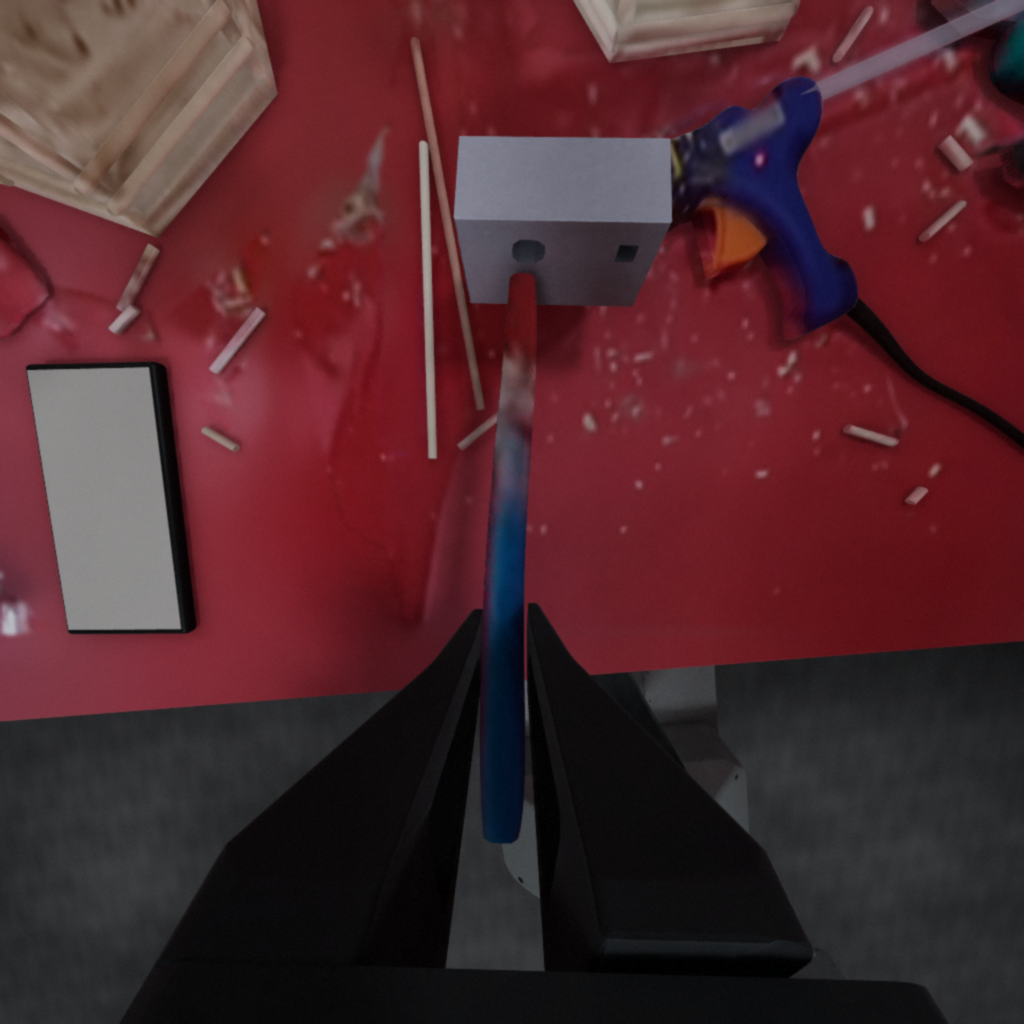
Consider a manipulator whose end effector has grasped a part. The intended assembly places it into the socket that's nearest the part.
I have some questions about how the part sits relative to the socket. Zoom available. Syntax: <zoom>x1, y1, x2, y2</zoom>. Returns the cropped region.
<zoom>430, 170, 630, 370</zoom>
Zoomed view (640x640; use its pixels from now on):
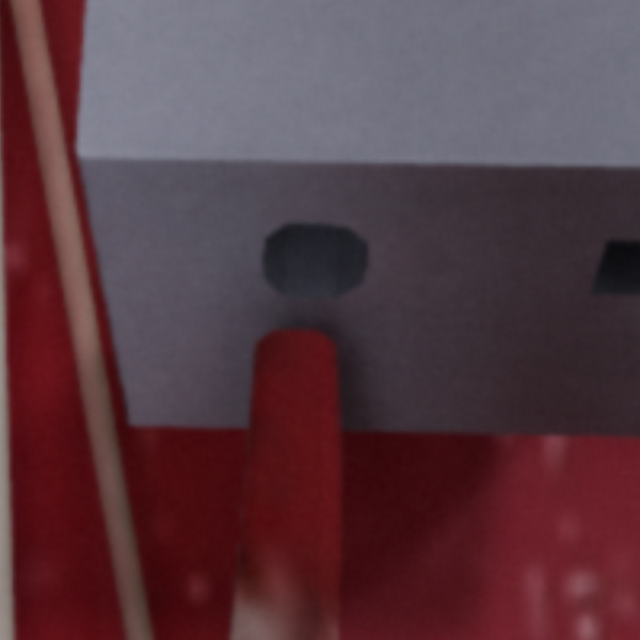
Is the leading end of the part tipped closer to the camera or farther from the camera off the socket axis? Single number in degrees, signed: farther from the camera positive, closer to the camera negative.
0
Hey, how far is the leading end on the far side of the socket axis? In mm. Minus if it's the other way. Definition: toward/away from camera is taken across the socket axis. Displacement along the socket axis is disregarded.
6.6
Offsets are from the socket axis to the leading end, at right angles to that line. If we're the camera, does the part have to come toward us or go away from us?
toward us
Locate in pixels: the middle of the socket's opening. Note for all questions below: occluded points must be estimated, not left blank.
(315, 262)
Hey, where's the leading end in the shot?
(295, 357)
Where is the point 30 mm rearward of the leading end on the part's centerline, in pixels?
(285, 597)
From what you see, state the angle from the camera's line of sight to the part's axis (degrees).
48°
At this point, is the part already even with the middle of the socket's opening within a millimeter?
No
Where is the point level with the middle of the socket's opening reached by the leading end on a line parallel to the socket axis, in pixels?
(296, 313)
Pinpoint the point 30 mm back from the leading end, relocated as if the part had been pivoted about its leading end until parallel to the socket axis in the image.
(285, 598)
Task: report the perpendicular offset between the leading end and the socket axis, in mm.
6.9 mm
